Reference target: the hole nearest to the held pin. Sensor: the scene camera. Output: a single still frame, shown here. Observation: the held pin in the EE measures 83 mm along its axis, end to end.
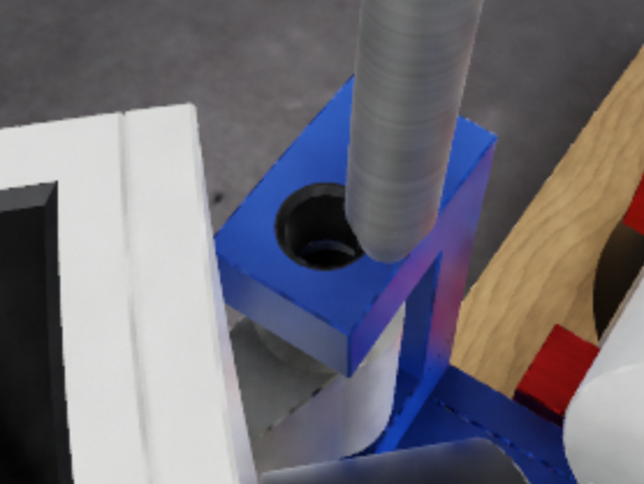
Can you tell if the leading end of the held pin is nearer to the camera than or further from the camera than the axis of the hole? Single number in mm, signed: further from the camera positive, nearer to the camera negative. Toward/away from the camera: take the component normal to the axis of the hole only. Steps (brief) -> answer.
Leading end at [387, 241], hole at [325, 225]
Gap along the axis ≈ 11.6 mm
Pushed straight in, it lands at [380, 310]
Its miss has a component of 82.2 px nearer to the camera
Scale that way ≈ 9.82 px/mm
Offset = 82.2 / 9.82 = 8.4 mm
Answer: -8.4
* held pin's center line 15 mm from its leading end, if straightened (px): [399, 126]
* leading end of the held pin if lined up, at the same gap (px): [326, 150]
